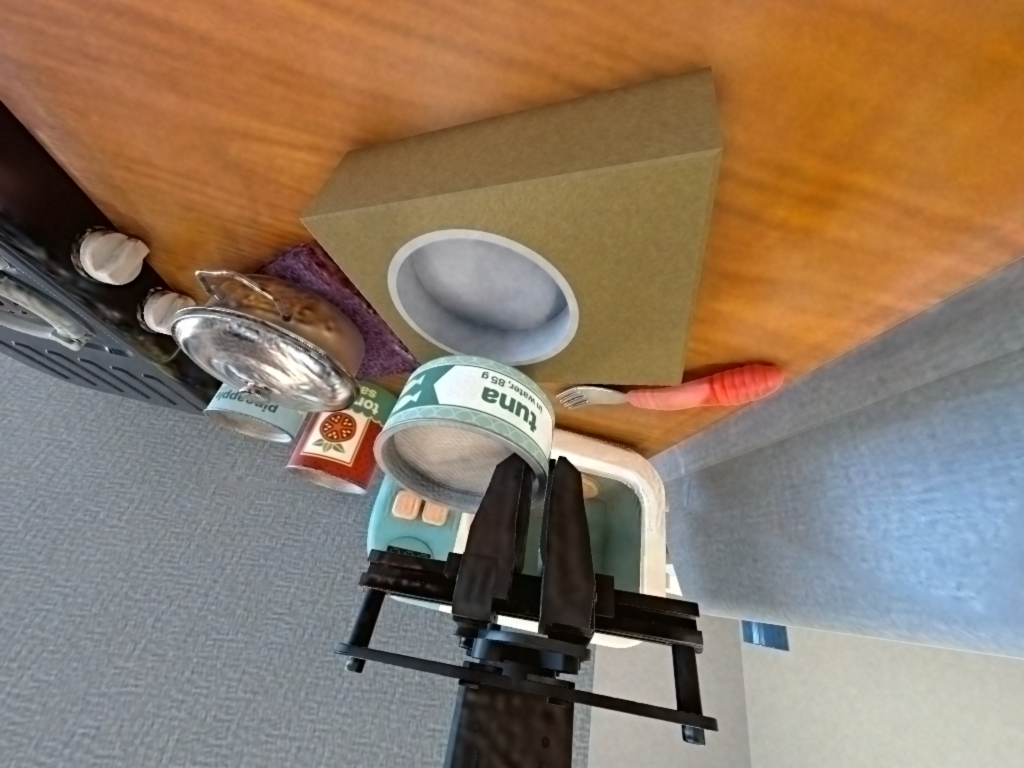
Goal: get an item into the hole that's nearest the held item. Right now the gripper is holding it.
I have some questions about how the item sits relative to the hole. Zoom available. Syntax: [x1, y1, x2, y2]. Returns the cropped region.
[350, 140, 730, 520]
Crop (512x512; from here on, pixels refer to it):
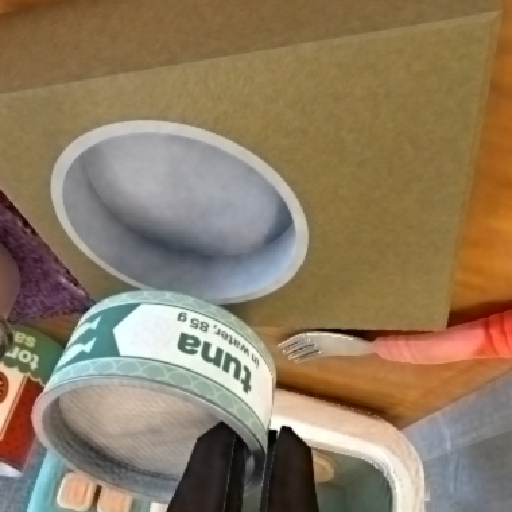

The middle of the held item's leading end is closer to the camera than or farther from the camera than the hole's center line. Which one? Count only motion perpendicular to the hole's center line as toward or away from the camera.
Farther

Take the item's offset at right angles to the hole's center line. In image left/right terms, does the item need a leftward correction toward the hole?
Yes

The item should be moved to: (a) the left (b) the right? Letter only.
a

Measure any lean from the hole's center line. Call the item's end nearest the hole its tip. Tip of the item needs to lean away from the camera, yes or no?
No
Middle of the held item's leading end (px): (174, 364)
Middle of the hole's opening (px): (178, 231)
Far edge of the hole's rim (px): (164, 291)
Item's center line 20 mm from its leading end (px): (158, 417)
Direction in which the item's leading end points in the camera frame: [0.18, -0.72, 0.67]
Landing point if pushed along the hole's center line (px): (193, 292)
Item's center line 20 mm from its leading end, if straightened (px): (159, 424)
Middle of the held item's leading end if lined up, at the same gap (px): (154, 312)
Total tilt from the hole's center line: 13 degrees
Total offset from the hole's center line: 30.8 mm
